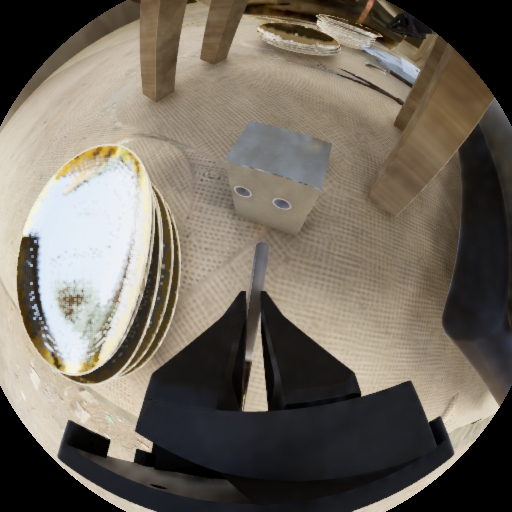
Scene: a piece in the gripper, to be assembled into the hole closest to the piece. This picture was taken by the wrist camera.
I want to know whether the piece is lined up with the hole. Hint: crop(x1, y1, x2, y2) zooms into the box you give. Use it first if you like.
crop(210, 170, 350, 310)
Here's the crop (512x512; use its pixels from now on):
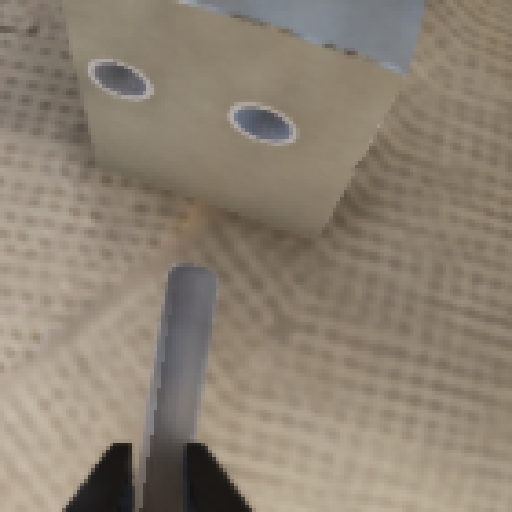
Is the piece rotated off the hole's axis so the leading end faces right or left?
Left
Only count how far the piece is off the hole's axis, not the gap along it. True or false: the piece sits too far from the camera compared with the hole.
False
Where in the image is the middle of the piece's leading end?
(194, 267)
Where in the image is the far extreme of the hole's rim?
(257, 137)
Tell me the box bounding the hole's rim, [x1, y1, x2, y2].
[233, 107, 291, 141]
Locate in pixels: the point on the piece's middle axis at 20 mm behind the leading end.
(176, 386)
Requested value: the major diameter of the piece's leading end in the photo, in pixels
52
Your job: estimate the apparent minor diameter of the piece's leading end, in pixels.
9
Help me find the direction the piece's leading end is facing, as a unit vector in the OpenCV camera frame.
[0.15, -0.98, 0.11]
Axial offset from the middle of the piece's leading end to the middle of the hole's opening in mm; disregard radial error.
34.2 mm
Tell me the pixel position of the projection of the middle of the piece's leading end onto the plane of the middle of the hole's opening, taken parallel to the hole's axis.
(256, 101)
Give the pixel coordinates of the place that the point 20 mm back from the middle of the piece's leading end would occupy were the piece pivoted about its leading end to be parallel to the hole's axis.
(153, 379)
